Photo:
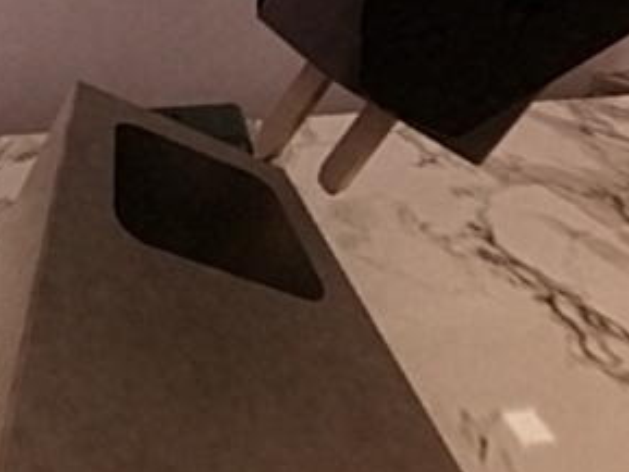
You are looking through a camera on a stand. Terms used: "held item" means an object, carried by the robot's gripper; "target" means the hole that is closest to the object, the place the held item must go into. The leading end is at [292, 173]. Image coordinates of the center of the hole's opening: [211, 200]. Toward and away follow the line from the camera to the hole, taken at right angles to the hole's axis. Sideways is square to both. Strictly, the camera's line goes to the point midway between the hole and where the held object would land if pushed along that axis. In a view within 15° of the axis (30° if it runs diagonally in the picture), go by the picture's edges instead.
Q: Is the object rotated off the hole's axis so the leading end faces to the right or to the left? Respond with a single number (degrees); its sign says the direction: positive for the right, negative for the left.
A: -3
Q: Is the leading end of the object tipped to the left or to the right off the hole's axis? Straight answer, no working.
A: left
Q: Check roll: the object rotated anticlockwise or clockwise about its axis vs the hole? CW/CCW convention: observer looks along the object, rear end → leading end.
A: anticlockwise
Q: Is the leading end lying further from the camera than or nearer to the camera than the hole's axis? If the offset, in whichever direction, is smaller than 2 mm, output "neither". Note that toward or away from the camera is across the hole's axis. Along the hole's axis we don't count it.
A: neither
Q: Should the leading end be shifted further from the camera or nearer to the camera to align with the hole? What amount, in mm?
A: further, 0.9 mm
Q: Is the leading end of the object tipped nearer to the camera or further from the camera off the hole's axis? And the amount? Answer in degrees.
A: nearer, 2°
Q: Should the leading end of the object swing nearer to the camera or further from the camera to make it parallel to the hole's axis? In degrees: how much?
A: further, 2°
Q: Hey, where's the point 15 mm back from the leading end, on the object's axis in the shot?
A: [352, 90]
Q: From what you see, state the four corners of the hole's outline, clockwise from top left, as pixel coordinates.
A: [114, 115], [269, 180], [335, 310], [113, 233]
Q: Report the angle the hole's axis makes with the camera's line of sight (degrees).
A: 64°
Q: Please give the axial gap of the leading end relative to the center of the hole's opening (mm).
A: 11.6 mm
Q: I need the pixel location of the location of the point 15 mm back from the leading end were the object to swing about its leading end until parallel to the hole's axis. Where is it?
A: [348, 88]
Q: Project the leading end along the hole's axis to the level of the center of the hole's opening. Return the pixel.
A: [252, 233]
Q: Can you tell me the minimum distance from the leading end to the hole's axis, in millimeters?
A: 8.1 mm
